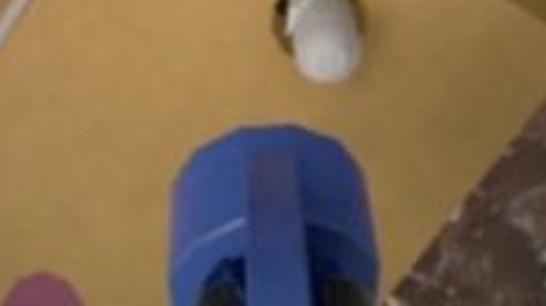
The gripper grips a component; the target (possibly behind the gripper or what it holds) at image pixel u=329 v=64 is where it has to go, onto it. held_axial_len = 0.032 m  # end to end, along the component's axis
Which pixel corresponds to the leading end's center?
(268, 191)
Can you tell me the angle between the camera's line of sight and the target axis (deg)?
30.8°
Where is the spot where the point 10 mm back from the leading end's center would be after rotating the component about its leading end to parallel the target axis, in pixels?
(272, 255)
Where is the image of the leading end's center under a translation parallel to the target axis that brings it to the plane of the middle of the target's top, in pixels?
(262, 62)
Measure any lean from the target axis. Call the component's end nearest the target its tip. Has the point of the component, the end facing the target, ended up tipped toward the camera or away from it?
Toward the camera
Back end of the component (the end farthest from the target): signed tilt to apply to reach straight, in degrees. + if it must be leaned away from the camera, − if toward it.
-11.9°
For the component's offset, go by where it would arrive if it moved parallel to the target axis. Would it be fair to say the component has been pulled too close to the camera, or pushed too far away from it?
pulled
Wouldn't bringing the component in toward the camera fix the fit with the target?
No
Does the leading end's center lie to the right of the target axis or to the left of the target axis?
left
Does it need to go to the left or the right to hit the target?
right
